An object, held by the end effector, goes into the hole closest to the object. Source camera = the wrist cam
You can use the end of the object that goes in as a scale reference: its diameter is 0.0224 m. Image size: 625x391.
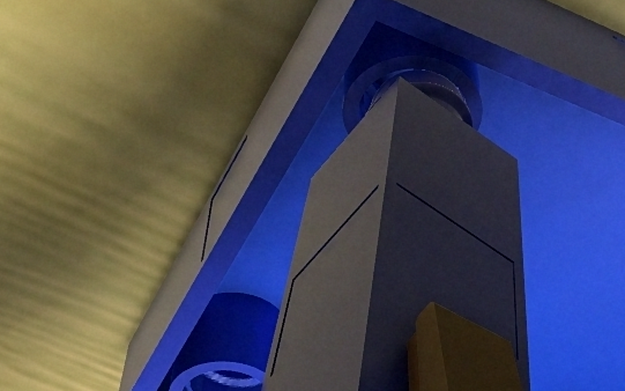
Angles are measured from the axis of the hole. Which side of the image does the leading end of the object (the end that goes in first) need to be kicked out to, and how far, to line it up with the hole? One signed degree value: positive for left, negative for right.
4°

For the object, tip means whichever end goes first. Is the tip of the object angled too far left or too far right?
Too far right

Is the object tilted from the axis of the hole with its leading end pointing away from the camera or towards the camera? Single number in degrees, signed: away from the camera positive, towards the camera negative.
9

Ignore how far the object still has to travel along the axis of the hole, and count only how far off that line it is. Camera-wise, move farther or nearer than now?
Farther

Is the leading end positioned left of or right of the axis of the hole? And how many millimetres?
1.3 mm right

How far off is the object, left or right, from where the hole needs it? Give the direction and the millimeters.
1.3 mm right
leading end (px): (418,109)
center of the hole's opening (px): (412,113)
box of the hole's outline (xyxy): [358, 69, 467, 155]
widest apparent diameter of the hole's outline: 109 px
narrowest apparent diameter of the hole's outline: 86 px
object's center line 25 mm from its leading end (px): (412,168)
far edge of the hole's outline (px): (414,155)
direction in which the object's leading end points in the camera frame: [0.04, -0.49, 0.87]
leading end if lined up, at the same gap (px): (413,130)
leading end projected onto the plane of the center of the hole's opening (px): (417,92)
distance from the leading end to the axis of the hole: 5.9 mm
